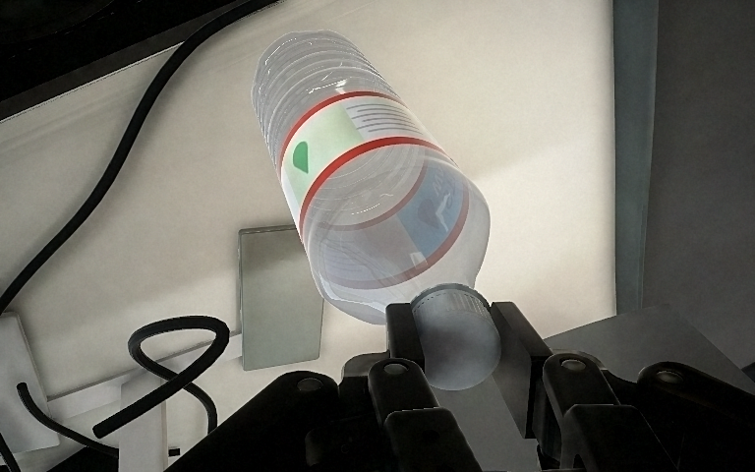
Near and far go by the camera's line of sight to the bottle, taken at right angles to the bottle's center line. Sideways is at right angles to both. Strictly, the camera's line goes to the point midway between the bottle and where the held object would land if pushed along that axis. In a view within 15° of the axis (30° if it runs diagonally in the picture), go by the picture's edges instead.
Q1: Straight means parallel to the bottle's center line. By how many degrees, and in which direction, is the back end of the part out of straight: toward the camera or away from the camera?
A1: 22°, toward the camera
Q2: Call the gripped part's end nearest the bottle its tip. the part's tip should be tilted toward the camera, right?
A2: yes
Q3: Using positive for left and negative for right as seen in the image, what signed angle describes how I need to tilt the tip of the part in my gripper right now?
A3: 6°
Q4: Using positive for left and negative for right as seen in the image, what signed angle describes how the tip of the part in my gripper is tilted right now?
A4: -6°
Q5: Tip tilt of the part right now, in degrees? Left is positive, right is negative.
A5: -6°
